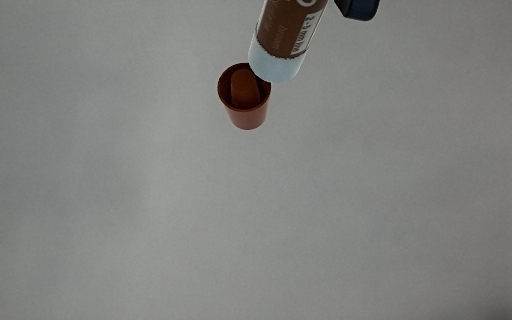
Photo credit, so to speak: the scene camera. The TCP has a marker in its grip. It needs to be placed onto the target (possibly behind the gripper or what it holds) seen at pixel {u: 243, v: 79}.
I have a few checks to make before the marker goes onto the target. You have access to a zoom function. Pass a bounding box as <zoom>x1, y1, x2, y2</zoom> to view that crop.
<zoom>210, 10, 340, 140</zoom>
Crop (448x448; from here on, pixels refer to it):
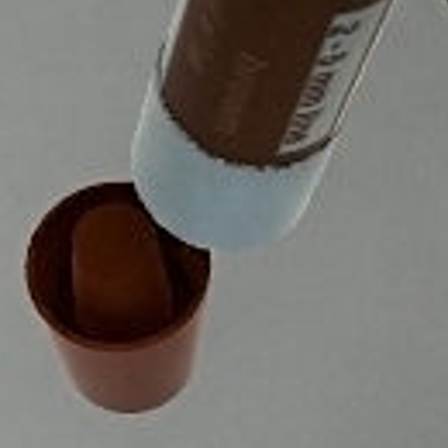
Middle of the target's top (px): [114, 240]
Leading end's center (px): [219, 173]
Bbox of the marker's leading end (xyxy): [128, 93, 309, 256]
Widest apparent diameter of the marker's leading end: 184 px
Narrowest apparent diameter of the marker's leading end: 159 px
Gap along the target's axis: 6.5 mm
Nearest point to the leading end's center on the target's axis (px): [110, 210]
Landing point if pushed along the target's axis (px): [220, 204]
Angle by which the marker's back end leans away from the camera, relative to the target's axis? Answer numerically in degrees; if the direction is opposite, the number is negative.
1
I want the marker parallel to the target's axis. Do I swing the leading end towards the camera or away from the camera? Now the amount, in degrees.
1° away
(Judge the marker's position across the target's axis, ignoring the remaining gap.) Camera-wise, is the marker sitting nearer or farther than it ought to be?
farther
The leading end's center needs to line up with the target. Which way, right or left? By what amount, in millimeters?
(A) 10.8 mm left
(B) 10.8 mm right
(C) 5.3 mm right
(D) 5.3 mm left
A
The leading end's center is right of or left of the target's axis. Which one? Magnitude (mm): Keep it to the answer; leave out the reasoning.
10.8 mm right
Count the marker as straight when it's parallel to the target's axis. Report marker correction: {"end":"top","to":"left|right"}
{"end":"top","to":"left"}
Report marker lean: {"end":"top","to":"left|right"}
{"end":"top","to":"right"}
